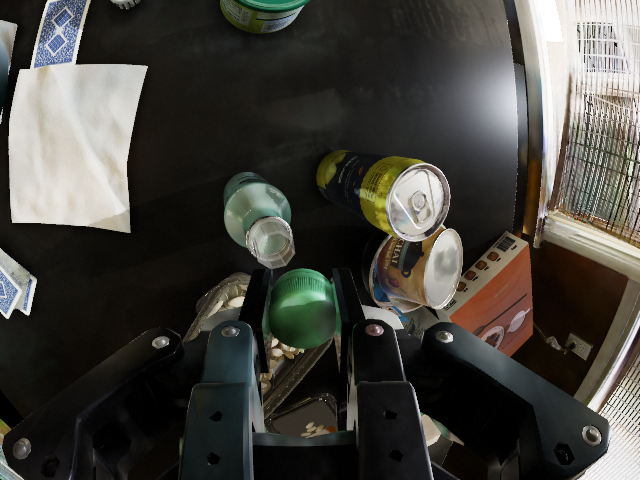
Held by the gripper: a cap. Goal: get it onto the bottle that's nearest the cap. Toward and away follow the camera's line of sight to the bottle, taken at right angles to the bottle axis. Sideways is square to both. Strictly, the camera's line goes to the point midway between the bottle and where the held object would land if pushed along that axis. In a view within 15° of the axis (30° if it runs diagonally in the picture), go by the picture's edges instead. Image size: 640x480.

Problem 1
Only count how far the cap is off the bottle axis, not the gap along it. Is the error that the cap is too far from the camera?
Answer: Yes
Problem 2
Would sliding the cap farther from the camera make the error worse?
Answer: Yes
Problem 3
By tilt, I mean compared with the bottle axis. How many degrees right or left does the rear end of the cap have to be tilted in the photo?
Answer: 15° right.
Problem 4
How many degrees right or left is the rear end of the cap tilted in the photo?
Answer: 15° left.
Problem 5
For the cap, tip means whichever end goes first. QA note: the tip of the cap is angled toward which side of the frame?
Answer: Right
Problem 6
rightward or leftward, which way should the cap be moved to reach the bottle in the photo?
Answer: leftward
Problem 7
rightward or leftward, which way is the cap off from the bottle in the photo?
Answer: rightward
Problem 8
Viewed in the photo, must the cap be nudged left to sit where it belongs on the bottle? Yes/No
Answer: Yes
